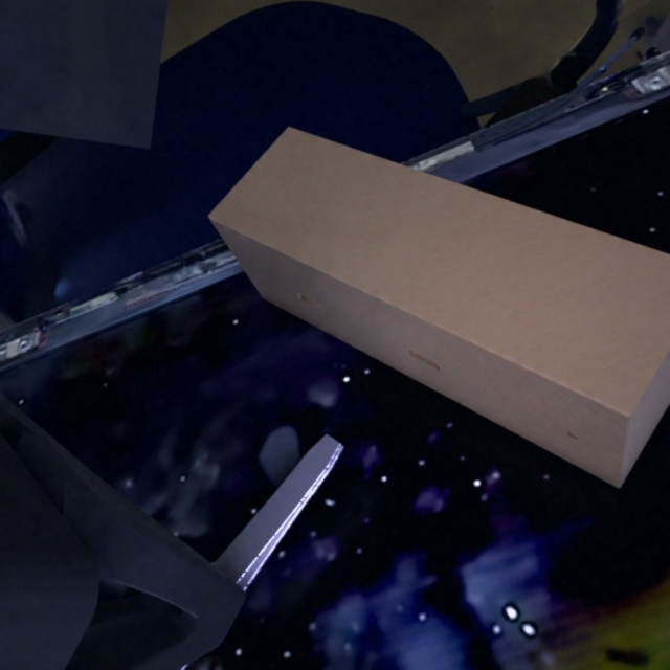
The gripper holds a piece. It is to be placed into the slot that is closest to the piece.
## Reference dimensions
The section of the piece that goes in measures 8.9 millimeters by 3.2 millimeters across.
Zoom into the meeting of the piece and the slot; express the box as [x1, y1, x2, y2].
[200, 270, 540, 610]
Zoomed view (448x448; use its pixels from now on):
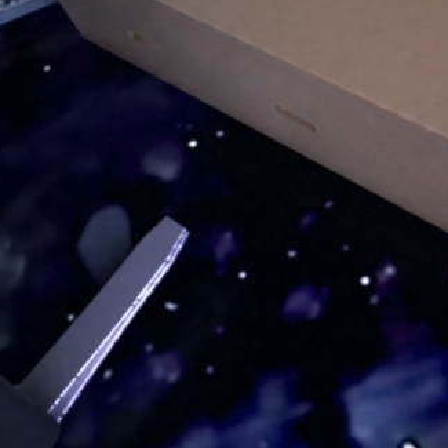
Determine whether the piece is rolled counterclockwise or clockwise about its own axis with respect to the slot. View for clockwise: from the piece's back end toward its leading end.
Counterclockwise
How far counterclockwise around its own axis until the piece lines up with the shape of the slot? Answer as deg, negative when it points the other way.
-10
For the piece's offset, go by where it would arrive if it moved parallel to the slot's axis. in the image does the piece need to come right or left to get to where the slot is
right
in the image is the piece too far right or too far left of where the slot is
too far left
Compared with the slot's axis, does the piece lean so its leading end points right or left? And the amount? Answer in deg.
Right, 1°
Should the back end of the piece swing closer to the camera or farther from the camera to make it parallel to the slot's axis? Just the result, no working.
Closer
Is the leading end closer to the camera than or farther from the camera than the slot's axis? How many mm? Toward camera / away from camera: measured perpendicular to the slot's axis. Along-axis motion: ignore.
Farther, 5.3 mm
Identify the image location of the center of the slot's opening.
(295, 118)
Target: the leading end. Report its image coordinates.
(178, 224)
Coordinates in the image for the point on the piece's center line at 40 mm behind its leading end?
(46, 395)
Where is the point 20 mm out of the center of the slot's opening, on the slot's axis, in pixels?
(237, 198)
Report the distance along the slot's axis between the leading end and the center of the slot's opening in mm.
30.0 mm
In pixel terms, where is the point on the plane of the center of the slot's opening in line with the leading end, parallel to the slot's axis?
(265, 106)
